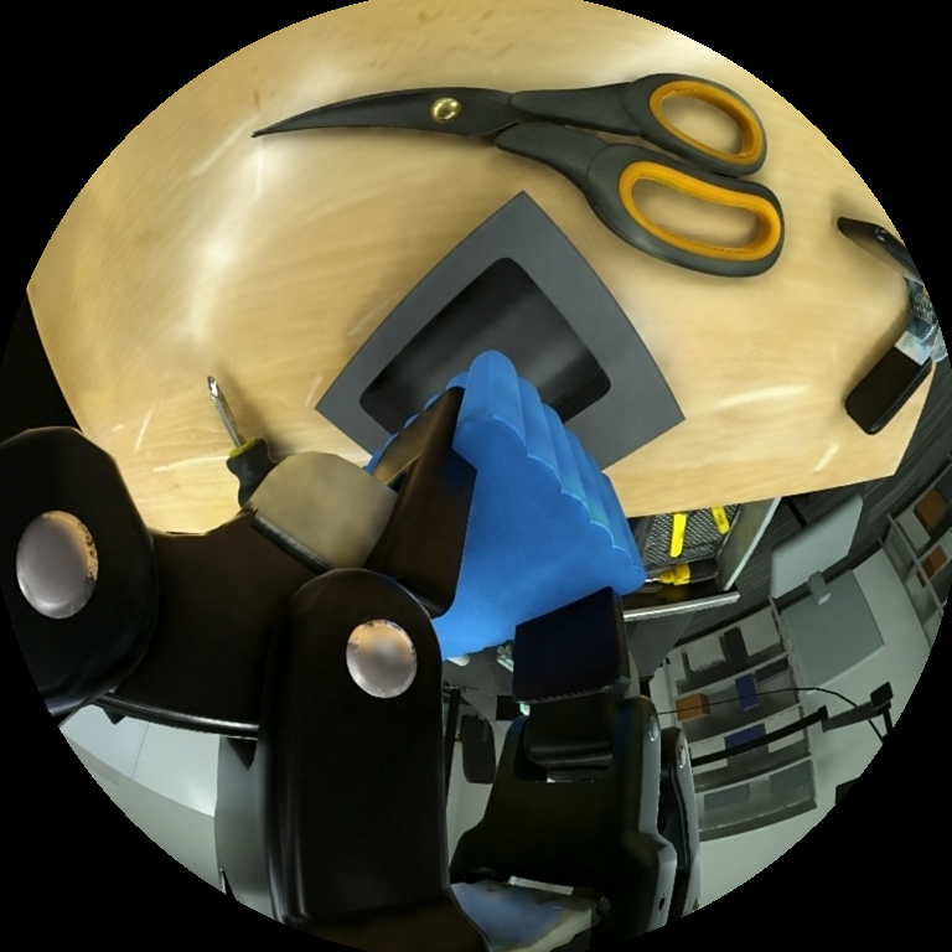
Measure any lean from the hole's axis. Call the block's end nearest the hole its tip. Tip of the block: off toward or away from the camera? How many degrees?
Away, 2°

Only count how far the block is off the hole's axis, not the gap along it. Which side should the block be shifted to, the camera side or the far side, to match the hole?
The camera side, 13.7 mm.

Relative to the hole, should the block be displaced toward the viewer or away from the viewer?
Toward the viewer

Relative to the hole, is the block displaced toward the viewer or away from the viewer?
Away from the viewer
